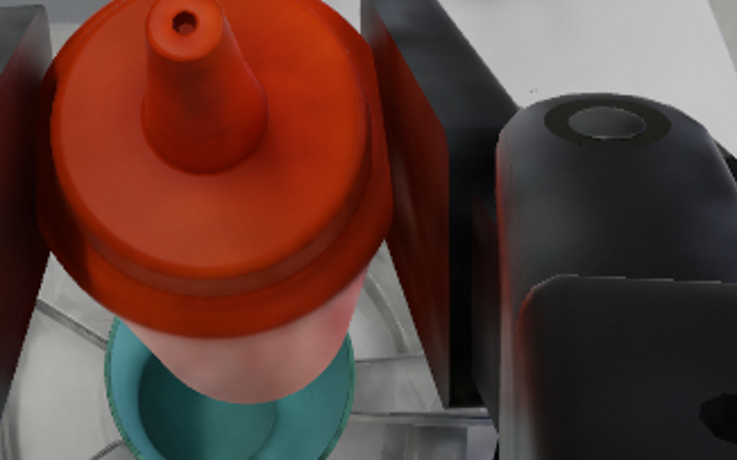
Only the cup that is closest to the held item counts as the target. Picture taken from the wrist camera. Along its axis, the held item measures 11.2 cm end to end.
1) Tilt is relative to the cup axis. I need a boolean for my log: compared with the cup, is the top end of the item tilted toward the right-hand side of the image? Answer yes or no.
no

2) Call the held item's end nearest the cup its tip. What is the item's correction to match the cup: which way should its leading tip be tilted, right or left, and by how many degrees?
Left, 8 degrees

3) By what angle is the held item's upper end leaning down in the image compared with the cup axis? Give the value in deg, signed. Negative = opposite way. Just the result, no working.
1

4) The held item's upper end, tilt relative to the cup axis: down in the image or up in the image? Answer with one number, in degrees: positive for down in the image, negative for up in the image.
1

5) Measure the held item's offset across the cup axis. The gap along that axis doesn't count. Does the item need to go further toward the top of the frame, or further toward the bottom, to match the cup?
Further toward the bottom

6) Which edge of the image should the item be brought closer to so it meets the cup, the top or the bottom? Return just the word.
bottom
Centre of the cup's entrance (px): [230, 365]
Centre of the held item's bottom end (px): [245, 291]
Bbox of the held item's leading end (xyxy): [140, 187, 352, 404]

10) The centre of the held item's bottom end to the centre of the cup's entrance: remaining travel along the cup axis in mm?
Unclear from nearly end-on: probably 29 to 52 mm. A look from the side would settle it.
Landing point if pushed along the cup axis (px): [225, 327]
